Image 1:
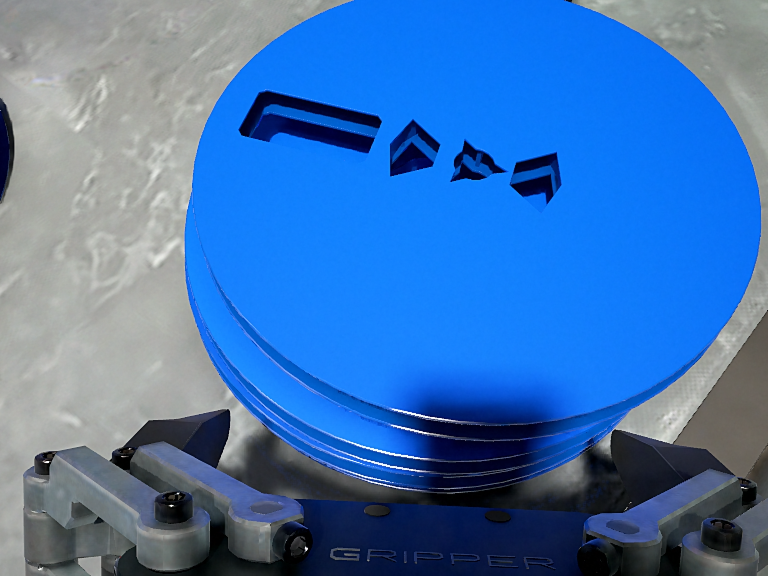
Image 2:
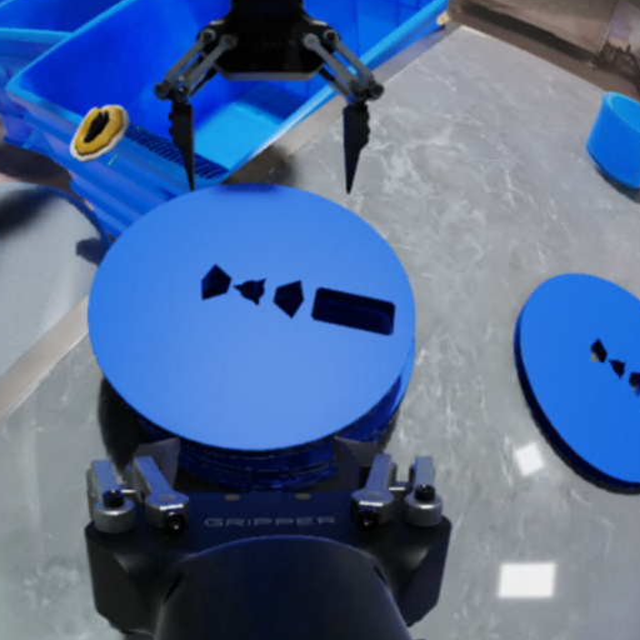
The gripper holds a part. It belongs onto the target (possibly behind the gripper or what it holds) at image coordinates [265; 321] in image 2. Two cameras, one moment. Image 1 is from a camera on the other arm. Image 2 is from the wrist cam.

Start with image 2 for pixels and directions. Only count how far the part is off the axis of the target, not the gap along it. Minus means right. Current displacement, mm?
8 mm
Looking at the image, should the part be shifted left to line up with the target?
No
